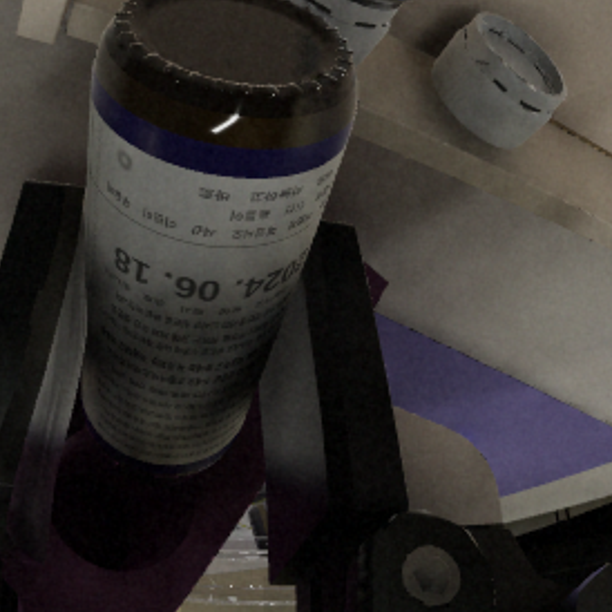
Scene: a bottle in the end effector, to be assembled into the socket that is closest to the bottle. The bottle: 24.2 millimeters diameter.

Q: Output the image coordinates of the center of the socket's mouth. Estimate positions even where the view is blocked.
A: (122, 494)
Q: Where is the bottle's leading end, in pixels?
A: (156, 435)
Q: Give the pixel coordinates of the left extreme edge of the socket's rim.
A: (45, 486)
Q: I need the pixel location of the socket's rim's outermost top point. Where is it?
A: (124, 421)
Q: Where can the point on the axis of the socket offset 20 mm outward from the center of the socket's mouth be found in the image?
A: (162, 463)
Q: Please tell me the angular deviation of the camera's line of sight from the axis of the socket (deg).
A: 20
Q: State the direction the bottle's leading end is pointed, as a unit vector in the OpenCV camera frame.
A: [-0.12, 0.66, 0.75]
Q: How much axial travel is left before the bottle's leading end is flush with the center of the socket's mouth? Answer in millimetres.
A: 5 mm
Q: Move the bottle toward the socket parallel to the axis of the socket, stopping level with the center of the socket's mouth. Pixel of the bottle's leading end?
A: (148, 443)
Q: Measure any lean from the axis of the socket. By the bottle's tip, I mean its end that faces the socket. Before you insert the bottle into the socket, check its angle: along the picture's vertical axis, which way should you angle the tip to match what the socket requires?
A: Up
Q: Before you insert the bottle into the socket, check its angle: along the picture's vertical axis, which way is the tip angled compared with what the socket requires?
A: Down
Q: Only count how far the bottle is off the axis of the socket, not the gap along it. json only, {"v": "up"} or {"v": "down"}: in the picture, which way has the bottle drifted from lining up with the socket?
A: {"v": "up"}
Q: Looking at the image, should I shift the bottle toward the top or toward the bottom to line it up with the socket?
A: Shift it toward the bottom of the image.
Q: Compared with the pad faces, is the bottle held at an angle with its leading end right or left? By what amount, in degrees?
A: 0°
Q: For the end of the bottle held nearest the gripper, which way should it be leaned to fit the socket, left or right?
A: right
